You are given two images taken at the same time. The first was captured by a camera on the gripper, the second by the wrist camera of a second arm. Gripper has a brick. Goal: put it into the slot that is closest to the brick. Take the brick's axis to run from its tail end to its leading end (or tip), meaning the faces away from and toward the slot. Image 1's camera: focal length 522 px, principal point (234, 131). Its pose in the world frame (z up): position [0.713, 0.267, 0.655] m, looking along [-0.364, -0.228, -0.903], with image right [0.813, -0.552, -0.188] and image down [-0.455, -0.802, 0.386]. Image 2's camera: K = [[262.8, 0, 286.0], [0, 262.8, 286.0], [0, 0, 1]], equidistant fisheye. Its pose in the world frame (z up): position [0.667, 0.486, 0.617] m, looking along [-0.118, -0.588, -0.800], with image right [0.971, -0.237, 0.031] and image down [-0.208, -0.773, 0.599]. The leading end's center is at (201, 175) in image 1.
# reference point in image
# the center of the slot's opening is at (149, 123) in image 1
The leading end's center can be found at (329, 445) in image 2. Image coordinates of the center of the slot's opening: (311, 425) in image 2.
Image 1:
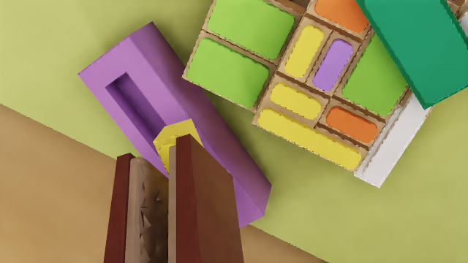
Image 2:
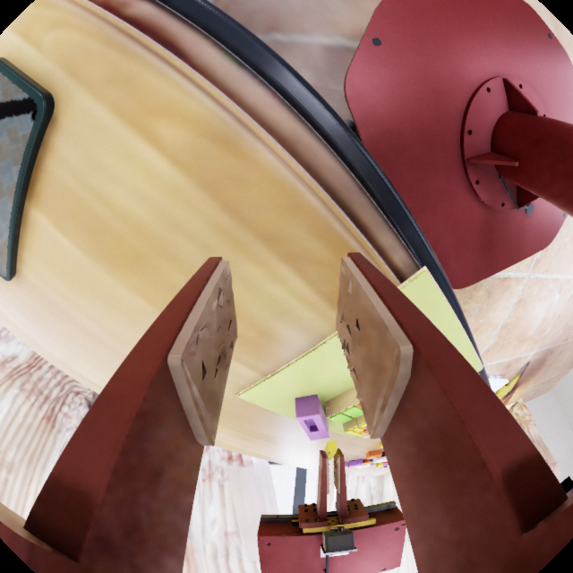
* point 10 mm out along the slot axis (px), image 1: (137, 137)
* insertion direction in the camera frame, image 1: [0.19, -0.39, 0.90]
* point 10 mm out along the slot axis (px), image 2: (312, 435)
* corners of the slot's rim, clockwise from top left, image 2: (303, 420), (312, 418), (319, 430), (310, 432)
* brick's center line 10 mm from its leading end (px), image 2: (330, 455)
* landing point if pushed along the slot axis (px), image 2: (327, 429)
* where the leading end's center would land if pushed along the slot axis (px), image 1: (215, 147)
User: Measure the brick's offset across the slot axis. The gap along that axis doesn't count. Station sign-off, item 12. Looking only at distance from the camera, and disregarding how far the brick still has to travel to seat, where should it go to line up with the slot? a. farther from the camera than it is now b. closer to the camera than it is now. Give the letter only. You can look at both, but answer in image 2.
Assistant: b
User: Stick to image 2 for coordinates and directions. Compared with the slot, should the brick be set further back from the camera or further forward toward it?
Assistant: Further forward
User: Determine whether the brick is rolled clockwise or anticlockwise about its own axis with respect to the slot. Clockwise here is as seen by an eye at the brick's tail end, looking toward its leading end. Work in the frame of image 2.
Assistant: clockwise
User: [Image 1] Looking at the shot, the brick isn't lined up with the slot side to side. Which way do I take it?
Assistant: Left
